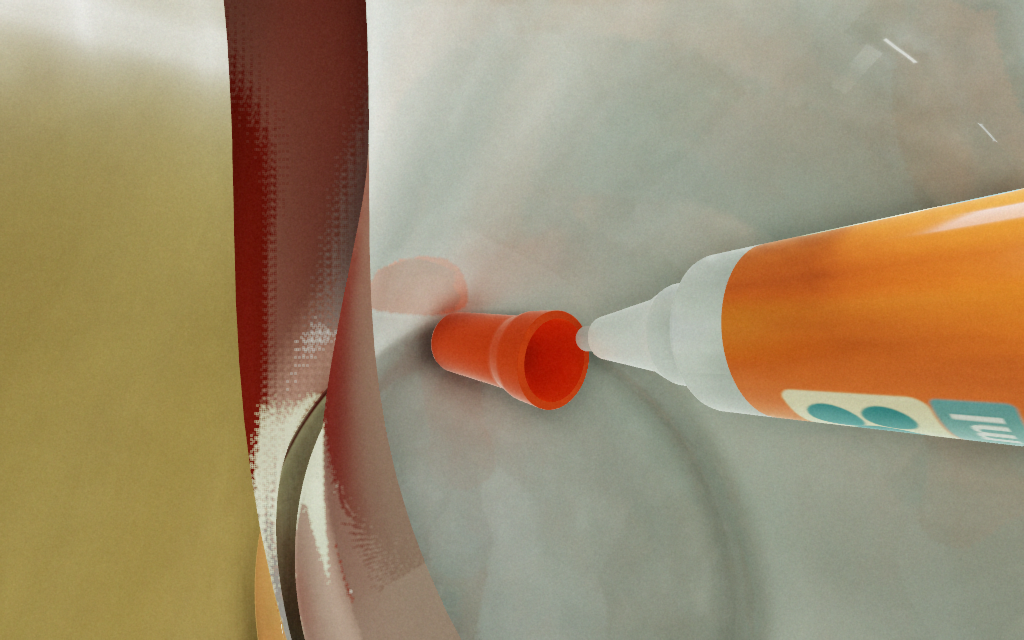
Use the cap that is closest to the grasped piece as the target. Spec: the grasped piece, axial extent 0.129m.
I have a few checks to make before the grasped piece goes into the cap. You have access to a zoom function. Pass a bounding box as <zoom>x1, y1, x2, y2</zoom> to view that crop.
<zoom>440, 220, 750, 530</zoom>
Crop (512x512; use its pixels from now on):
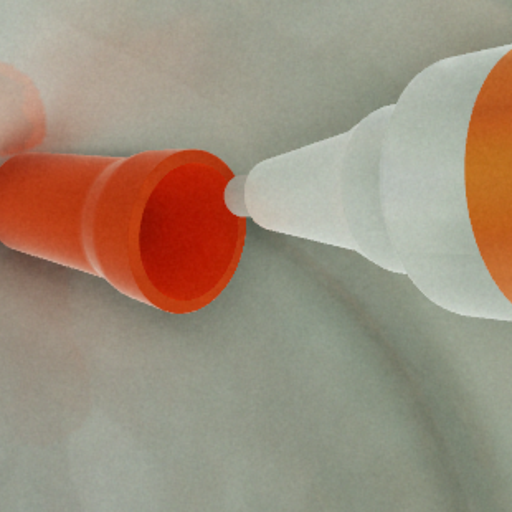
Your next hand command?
Tilt the grasped piece's back end 6° down in the image and 12° away from the camera, pivoting on its leading end. Shift the grasped piece 4 mm down in the image and 2 mm towards the camera. Then push it straight in.
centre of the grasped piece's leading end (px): (235, 196)
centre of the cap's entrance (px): (191, 231)
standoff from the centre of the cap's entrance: 3 mm
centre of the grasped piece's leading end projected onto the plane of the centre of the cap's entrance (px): (215, 193)
